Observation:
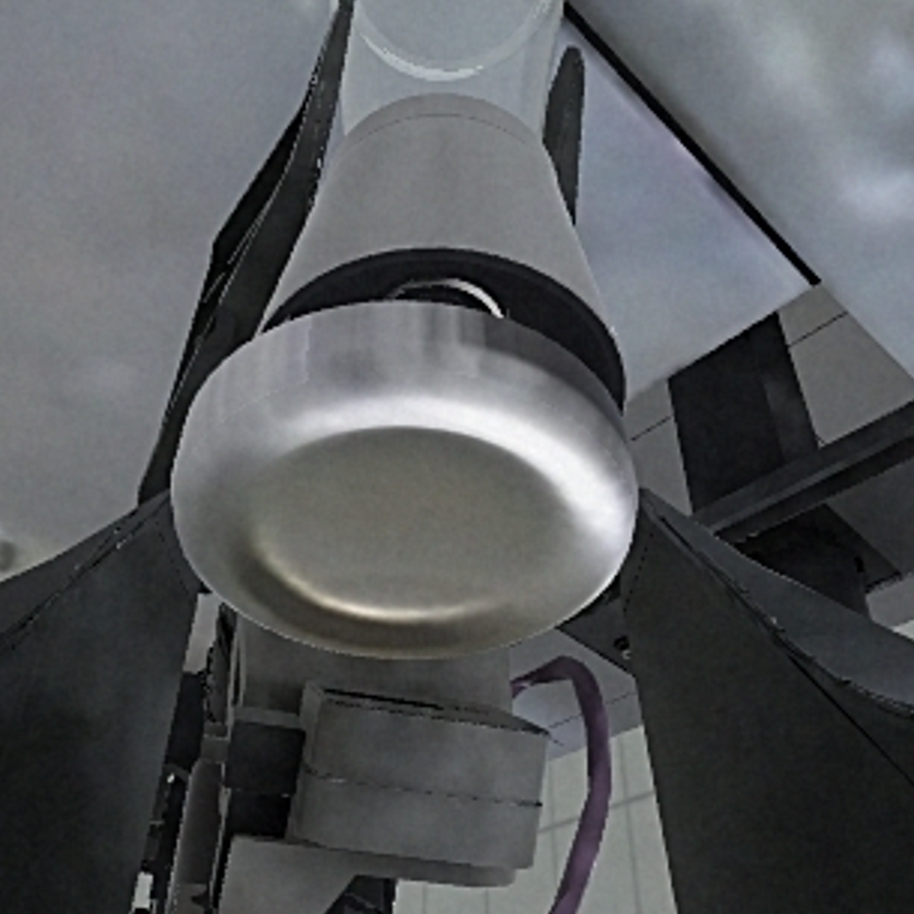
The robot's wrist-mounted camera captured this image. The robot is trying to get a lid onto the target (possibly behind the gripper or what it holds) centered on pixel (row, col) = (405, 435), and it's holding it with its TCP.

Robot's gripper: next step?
Shift the lid 4.2 mm right and 4.7 mm away from the camera. Then push it straight on.

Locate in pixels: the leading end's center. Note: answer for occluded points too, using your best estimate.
(405, 477)

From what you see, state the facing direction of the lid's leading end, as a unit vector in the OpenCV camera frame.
[0.02, -0.76, 0.65]

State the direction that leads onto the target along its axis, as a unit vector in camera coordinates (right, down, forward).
[0.04, -0.76, 0.65]

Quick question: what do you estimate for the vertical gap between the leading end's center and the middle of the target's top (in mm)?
20.1

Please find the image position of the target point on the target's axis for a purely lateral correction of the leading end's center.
(432, 499)
